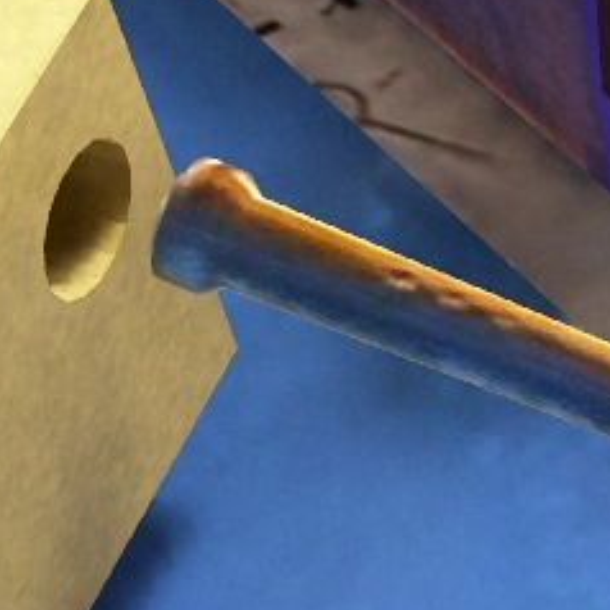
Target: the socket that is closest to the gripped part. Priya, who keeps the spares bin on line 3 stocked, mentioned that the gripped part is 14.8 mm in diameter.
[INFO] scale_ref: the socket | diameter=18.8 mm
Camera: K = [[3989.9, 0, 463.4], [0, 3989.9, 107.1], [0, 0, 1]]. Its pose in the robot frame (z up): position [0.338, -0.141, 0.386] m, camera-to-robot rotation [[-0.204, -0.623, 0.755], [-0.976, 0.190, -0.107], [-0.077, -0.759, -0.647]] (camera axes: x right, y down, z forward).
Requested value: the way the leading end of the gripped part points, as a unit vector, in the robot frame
[0.58, 0.79, 0.18]
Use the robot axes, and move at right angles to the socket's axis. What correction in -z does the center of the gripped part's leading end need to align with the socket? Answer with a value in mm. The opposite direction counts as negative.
-1.3
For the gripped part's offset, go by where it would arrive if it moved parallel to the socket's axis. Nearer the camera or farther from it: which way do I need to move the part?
Nearer the camera.
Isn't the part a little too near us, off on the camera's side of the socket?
No
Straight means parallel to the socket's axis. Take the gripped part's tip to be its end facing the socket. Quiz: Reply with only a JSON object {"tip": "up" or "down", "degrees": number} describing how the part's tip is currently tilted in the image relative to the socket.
{"tip": "up", "degrees": 6}
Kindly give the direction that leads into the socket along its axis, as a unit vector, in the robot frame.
[0.61, 0.79, 0.00]
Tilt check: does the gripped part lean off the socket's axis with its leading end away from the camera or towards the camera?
Towards
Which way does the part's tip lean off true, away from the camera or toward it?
Toward
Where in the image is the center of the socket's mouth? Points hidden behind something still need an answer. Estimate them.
(88, 219)
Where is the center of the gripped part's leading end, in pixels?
(172, 214)
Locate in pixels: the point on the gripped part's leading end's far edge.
(191, 218)
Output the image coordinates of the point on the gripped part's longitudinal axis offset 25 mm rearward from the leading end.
(371, 294)
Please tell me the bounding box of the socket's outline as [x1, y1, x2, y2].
[44, 136, 131, 301]
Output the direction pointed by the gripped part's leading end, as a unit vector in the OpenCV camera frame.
[-0.91, -0.35, 0.24]
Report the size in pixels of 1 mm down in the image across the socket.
8.9
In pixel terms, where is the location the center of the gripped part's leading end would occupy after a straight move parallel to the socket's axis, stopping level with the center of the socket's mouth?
(113, 197)
